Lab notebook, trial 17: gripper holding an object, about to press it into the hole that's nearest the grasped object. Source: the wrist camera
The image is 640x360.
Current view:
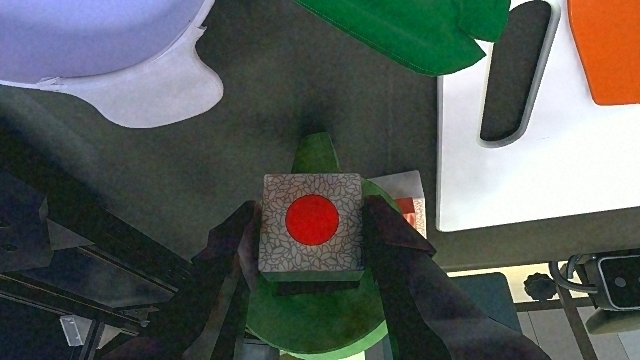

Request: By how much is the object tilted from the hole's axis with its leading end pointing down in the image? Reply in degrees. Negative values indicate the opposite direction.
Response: -10
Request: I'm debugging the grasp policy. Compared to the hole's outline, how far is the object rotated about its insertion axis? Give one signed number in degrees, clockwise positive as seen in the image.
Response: 2°
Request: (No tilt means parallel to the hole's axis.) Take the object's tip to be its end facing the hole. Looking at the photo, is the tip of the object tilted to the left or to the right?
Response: To the left.
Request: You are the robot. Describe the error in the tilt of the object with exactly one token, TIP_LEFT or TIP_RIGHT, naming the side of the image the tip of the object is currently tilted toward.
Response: TIP_LEFT
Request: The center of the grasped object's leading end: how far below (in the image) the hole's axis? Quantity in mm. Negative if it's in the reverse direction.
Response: -1
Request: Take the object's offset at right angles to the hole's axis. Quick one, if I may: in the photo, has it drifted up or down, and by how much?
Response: Up, 1 mm
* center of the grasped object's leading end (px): [313, 235]
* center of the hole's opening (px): [314, 249]
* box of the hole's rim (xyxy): [271, 205, 360, 297]
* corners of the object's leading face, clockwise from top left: [271, 194], [356, 193], [360, 281], [266, 281]
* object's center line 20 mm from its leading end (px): [312, 219]
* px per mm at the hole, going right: 2.2
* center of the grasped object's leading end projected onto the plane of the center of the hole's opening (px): [321, 246]
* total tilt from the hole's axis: 18 deg
